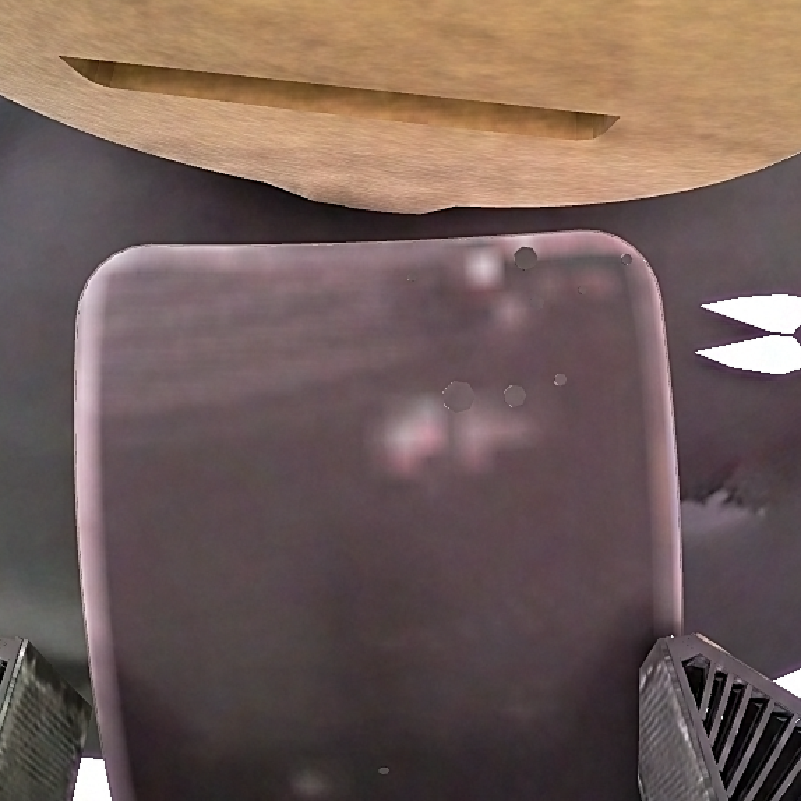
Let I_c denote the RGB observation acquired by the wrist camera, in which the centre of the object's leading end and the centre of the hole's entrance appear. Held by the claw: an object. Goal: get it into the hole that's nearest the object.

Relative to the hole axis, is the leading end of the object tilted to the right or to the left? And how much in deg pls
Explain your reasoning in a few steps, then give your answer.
Leading end at (365, 247)
50 mm back along its center line: (381, 609)
If it were straight, that would be at (320, 595)
The difference has a component of 59.4 px to the right
At about 7.61 px/mm, that's 59.4 / 7.61 = 7.8 mm
Its tail end leans asin(7.8 / 50) = 9° that way, so its leading end points to the left
=> 9° left

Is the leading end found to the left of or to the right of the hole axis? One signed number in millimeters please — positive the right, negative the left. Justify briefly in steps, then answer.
Leading end at (365, 247), hole at (324, 99)
Gap along the axis ≈ 20.8 mm
Pushed straight in, it lands at (384, 102)
Its miss has a component of 59.6 px to the right
Scale that way ≈ 6.9 px/mm
Offset = 59.6 / 6.9 = 8.6 mm
=> 8.6

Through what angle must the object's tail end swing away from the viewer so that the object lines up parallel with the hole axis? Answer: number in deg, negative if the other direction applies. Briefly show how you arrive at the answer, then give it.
If it were straight, the object would be seen about 84° from end-on
It's seen about 79° from end-on
Its tail end leans 84 - 79 = 5° toward the viewer, so its leading end points away from the viewer
=> 5

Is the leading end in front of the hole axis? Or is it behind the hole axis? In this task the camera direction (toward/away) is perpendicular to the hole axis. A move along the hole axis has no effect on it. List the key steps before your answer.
Leading end at (365, 247), hole at (324, 99)
Gap along the axis ≈ 20.8 mm
Pushed straight in, it lands at (384, 102)
Its miss has a component of 6.9 px toward the viewer
Scale that way ≈ 2.17 px/mm
Offset = 6.9 / 2.17 = 3.2 mm
=> in front

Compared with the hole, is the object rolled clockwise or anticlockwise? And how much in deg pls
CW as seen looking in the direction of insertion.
2° clockwise
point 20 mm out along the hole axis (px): (303, 234)
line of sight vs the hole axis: 72°
